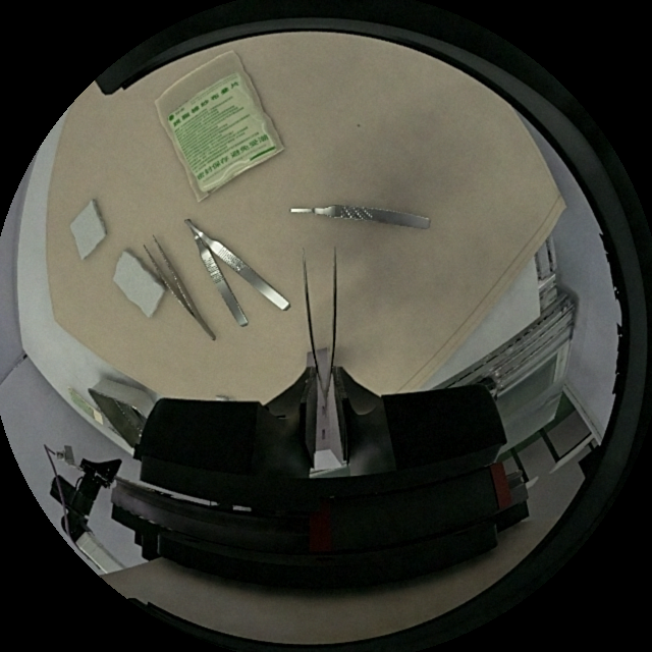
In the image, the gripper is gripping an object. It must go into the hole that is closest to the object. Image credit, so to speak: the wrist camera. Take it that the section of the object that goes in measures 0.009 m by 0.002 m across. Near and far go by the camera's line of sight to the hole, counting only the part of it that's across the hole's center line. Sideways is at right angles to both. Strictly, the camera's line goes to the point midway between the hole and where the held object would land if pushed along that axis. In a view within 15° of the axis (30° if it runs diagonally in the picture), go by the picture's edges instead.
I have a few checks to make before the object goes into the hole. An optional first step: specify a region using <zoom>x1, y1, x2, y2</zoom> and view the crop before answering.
<zoom>280, 350, 390, 460</zoom>
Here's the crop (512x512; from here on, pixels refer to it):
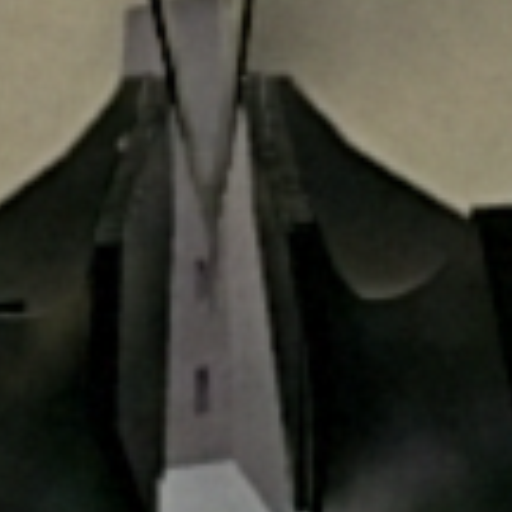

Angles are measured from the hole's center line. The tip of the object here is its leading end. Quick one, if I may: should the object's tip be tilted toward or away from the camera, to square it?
Toward

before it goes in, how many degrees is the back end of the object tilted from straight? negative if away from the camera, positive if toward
+14.7°
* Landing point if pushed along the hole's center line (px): (217, 307)

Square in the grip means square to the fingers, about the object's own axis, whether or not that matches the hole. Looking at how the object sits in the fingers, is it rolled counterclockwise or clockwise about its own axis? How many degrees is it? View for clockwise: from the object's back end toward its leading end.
Unclear from this view: probably between 14.0 degrees clockwise and 16.0 degrees counterclockwise. A closer look or another angle would help.

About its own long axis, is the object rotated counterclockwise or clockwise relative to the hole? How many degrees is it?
Unclear from this view: probably between 13.0 degrees clockwise and 16.0 degrees counterclockwise. A closer look or another angle would help.
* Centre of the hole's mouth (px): (200, 280)
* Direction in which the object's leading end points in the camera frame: [0.02, 0.75, 0.67]
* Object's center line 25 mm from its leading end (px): (211, 232)

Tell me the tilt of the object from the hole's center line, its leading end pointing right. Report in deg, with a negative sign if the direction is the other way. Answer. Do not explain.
-10.9

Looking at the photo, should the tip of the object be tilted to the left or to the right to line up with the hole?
To the right.
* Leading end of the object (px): (214, 303)

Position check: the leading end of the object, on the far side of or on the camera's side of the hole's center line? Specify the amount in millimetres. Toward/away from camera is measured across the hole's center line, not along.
7 mm to the camera's side
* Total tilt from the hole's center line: 18.2 degrees
